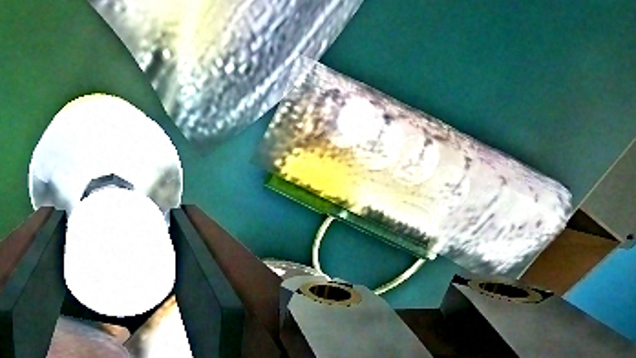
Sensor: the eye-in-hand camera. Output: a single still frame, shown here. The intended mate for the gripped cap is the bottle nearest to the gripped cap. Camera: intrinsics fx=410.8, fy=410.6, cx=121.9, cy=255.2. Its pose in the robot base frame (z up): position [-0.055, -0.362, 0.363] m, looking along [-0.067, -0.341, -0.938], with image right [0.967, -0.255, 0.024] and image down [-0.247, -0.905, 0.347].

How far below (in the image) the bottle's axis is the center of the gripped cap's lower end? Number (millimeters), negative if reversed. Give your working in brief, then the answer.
Leading end at (116, 235), bottle at (109, 212)
Gap along the axis ≈ 36.3 mm
Pushed straight on, it lands at (115, 205)
Its miss has a component of 7.3 px up in the image
Scale that way ≈ 2.69 px/mm
Offset = 7.3 / 2.69 = 2.7 mm
Answer: -2.7
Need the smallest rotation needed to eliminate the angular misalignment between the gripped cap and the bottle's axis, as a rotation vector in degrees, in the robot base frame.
[-12, 3, 0]
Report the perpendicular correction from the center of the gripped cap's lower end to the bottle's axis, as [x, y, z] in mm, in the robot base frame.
[-2.9, -2.1, 0.0]
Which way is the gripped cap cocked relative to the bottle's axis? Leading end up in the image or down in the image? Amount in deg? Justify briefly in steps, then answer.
Leading end at (116, 235)
10 mm back along its center line: (116, 254)
If it were straight, that would be at (117, 246)
The difference has a component of 7.8 px down in the image
At about 3.65 px/mm, that's 7.8 / 3.65 = 2.1 mm
Its tail end leans asin(2.1 / 10) = 12° that way, so its leading end points up in the image
Answer: 12° up
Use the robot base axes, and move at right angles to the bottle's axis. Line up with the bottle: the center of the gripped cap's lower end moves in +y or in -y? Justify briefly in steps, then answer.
Move right ≈ -2.2 mm, along [0.97, -0.25, 0.00]
Move down in the image ≈ 2.7 mm, along [-0.25, -0.97, 0.00]
y: -2.2 × -0.25 + 2.7 × -0.97 = -2.1 mm
Answer: -y
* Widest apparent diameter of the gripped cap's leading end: 100 px
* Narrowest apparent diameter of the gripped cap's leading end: 87 px
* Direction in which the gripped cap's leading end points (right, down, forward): [-0.02, -0.54, 0.84]
